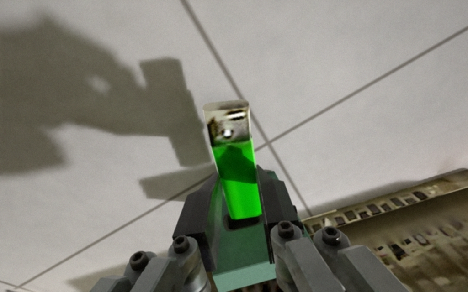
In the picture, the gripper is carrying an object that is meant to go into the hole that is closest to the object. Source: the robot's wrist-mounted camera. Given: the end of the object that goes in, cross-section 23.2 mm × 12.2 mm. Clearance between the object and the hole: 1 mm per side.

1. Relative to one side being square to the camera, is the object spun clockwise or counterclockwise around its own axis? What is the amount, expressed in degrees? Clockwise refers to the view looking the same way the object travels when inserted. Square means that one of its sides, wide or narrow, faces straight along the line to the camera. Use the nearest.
3° clockwise

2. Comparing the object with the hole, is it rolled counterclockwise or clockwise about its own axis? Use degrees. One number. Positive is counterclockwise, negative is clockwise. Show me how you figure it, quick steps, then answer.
Across its leading end, its midline runs from (229, 213) to (262, 208)
Matched to the hole, that would run from (229, 214) to (261, 206)
So it's rolled about 7° clockwise
Answer: -7

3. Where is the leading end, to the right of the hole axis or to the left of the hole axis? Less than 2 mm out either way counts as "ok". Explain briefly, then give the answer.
Leading end at (245, 210), hole at (242, 218)
Gap along the axis ≈ 12.1 mm
Pushed straight in, it lands at (247, 221)
Its miss has a component of 4.5 px right
Scale that way ≈ 1.35 px/mm
Offset = 4.5 / 1.35 = 3.3 mm
Answer: Right

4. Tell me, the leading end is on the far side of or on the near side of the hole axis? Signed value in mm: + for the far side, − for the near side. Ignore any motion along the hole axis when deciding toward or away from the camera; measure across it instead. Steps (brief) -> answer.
Leading end at (245, 210), hole at (242, 218)
Gap along the axis ≈ 12.1 mm
Pushed straight in, it lands at (247, 221)
Its miss has a component of 3.7 px to the near side
Scale that way ≈ 1.14 px/mm
Offset = 3.7 / 1.14 = 3.2 mm
Answer: -3.2

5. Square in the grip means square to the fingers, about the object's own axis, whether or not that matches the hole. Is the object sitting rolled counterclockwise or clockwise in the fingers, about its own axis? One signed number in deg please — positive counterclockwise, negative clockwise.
+3
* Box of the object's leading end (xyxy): [229, 202, 262, 219]
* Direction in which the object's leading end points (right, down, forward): [0.16, 0.82, 0.54]
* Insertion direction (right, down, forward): [0.14, 0.82, 0.55]
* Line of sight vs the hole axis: 38°
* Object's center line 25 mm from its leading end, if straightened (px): (241, 185)
